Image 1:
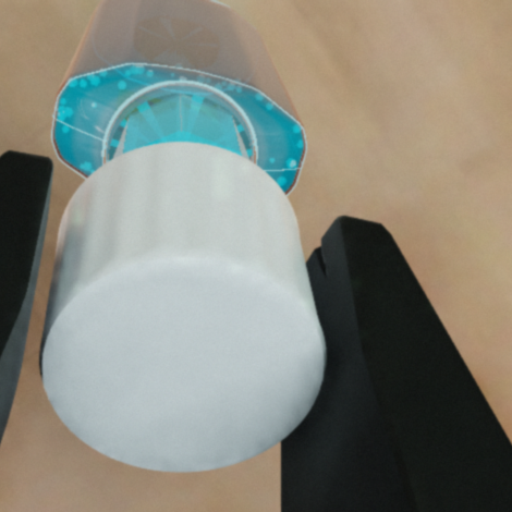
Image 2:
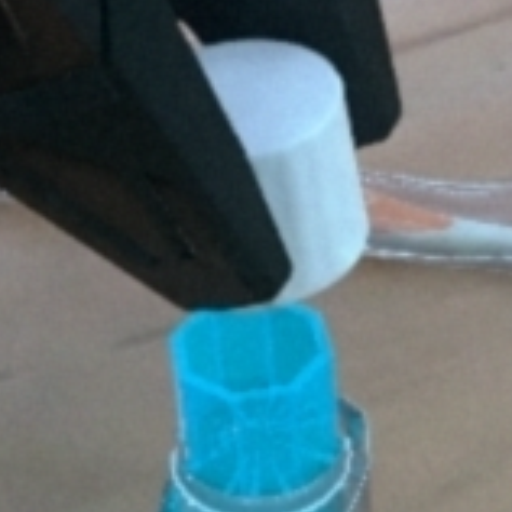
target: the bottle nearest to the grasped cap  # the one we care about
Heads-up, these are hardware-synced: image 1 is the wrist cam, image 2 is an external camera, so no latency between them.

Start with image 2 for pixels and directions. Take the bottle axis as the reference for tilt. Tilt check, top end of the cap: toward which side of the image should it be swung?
Right
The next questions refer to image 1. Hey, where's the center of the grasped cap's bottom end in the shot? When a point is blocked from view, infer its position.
[178, 250]
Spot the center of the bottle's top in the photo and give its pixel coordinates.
[182, 206]
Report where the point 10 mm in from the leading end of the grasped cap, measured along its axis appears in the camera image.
[180, 312]
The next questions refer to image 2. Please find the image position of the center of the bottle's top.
[251, 345]
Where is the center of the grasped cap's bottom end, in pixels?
[258, 240]
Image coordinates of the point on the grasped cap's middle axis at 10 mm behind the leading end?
[244, 163]
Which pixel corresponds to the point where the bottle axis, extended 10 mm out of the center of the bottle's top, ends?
[245, 272]
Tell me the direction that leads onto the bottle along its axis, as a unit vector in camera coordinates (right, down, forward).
[0.10, 0.85, 0.51]
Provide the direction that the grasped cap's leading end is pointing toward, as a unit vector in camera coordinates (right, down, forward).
[0.19, 0.85, 0.49]
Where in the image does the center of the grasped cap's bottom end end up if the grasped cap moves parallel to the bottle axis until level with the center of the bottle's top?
[267, 343]
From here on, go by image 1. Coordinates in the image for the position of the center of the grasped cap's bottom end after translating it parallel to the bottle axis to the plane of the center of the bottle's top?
[177, 193]
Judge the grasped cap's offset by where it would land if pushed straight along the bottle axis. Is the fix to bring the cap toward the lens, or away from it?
Away from the lens, 2 mm.
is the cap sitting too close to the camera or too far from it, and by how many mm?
too close to the camera, 2 mm
